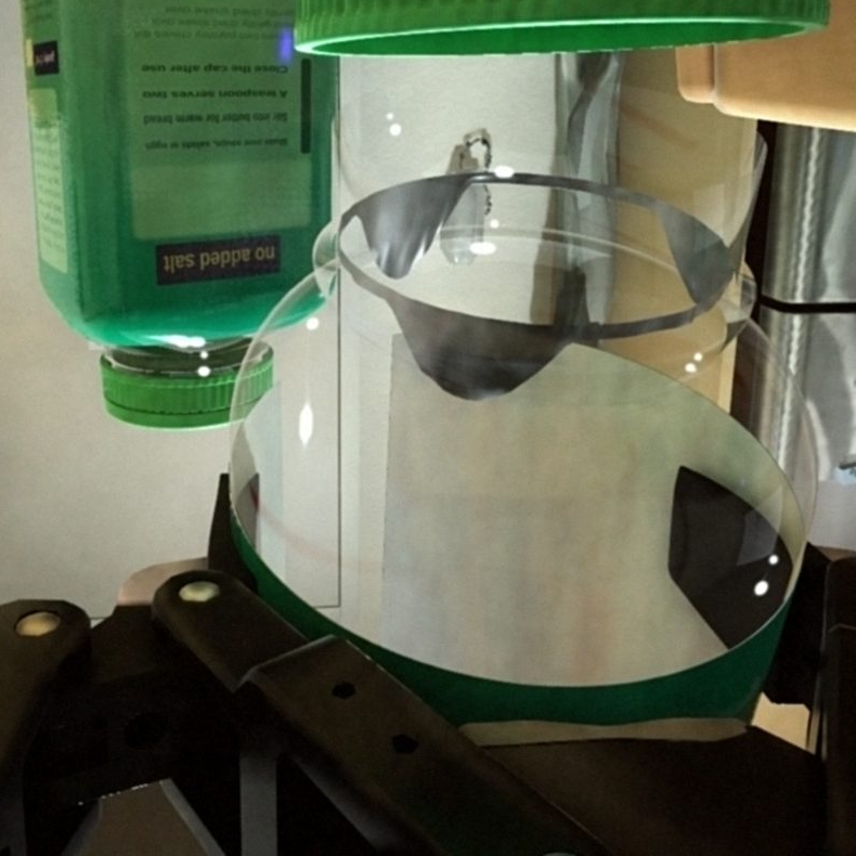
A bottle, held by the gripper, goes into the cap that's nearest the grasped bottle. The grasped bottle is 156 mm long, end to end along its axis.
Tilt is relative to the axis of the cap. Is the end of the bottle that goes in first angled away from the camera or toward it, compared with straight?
toward
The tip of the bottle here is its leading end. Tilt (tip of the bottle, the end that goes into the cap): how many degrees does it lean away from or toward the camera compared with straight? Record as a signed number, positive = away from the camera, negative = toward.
-14°
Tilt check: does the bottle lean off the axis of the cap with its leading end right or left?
Right
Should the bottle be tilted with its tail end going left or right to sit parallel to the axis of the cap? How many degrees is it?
Right, 4 degrees
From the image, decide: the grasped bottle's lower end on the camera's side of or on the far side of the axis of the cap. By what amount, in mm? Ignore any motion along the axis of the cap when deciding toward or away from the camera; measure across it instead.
Can't tell exactly from this view: somewhere between 6.0 mm to the camera's side and 4.0 mm to the far side. A closer look or another angle would help.
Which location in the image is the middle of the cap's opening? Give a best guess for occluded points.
(542, 38)
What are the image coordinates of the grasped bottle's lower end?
(539, 124)
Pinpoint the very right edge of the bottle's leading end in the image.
(763, 137)
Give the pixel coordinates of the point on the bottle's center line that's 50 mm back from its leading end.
(501, 458)
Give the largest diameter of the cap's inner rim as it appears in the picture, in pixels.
493 px
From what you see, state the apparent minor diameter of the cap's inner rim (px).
28 px
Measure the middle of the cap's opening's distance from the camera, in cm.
11.7 cm
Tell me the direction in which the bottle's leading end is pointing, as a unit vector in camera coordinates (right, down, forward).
[-0.01, -0.89, -0.46]
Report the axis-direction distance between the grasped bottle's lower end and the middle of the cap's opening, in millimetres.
10.1 mm
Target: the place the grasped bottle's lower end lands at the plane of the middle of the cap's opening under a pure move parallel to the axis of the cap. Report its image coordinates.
(543, 38)
